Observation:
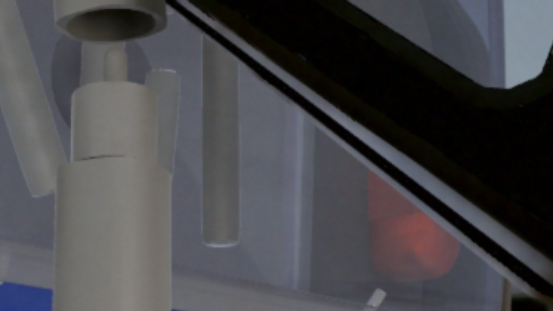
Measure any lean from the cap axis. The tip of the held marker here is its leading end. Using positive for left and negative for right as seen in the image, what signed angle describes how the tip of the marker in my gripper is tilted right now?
-4°

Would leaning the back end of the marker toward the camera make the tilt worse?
Yes

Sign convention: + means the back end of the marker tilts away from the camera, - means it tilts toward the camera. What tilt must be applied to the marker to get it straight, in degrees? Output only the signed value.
+6

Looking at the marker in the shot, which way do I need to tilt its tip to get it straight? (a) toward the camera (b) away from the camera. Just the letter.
a
